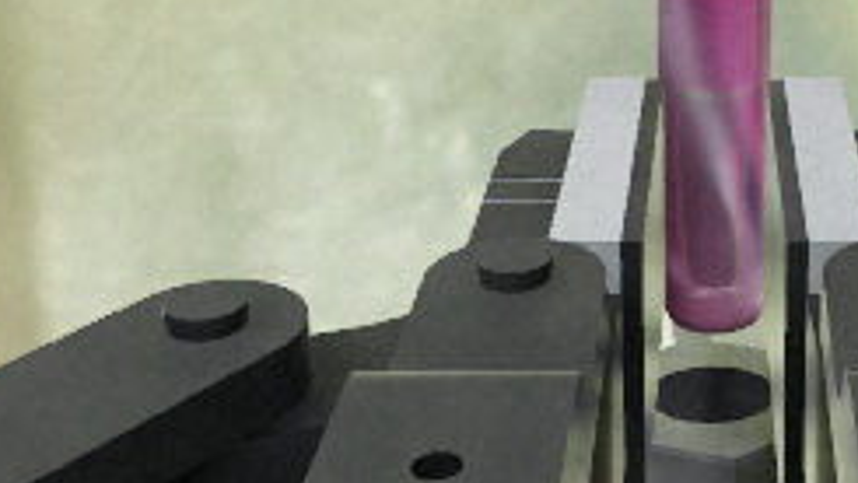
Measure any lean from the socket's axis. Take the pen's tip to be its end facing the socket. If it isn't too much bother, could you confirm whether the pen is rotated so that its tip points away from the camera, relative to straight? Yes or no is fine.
Yes
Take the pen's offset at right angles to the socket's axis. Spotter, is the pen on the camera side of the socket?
No
